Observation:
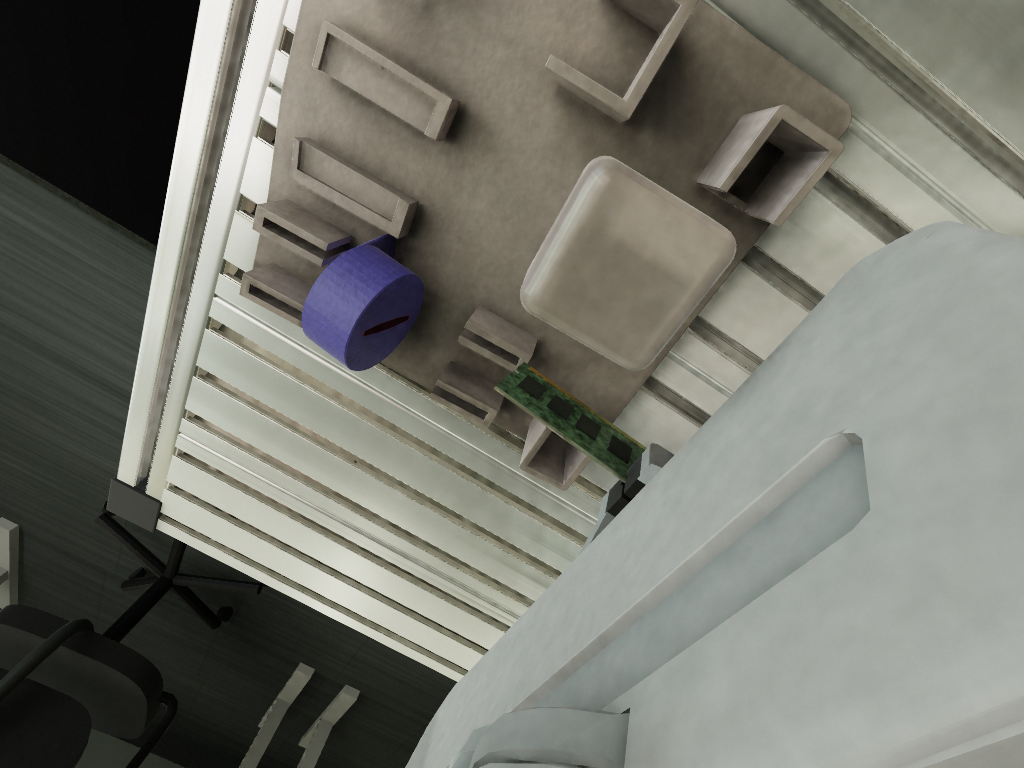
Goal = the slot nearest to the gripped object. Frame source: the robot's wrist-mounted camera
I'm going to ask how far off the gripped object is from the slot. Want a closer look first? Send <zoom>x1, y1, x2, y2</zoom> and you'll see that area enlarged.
<zoom>310, 70, 780, 540</zoom>
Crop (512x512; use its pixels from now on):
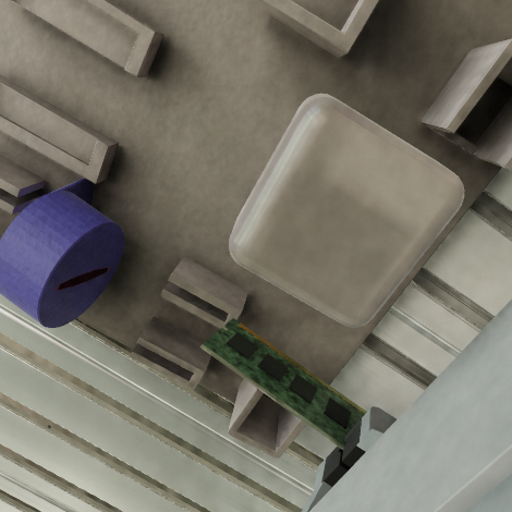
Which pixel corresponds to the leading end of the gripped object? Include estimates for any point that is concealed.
(217, 331)
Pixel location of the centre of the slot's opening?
(84, 277)
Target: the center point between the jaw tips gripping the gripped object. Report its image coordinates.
(366, 445)
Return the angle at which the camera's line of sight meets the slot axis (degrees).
66
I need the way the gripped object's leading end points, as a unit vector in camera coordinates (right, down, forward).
[-0.81, -0.58, 0.11]
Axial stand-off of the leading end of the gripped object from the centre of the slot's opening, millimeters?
62 mm
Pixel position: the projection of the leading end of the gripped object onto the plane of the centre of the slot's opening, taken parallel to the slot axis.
(86, 238)
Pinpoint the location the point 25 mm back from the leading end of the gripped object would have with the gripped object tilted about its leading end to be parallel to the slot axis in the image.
(274, 370)
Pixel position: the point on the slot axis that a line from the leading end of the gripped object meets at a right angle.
(203, 363)
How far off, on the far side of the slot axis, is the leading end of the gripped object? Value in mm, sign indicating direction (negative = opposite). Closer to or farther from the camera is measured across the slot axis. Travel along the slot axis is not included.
-20
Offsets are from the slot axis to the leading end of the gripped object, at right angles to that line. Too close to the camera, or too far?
Too close.
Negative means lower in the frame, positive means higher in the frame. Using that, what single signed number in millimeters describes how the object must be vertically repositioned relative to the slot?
-13 mm
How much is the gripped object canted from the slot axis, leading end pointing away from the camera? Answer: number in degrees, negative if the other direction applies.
0
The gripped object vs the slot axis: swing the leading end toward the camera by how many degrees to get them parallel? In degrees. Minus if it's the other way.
0
